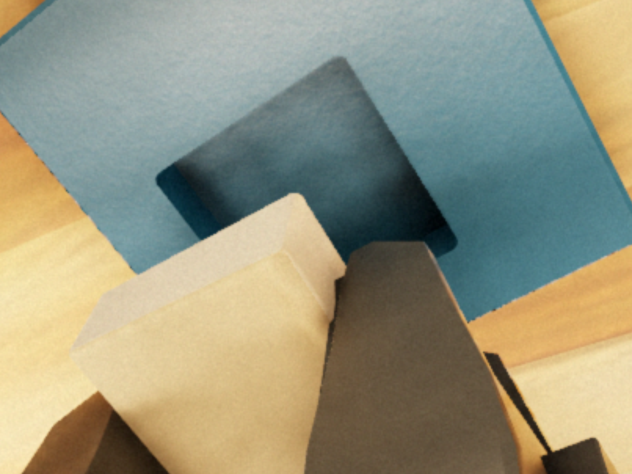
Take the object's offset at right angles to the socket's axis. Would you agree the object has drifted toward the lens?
No
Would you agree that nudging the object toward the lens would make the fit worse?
No
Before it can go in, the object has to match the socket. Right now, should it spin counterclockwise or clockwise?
counterclockwise
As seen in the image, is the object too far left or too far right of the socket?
Too far left
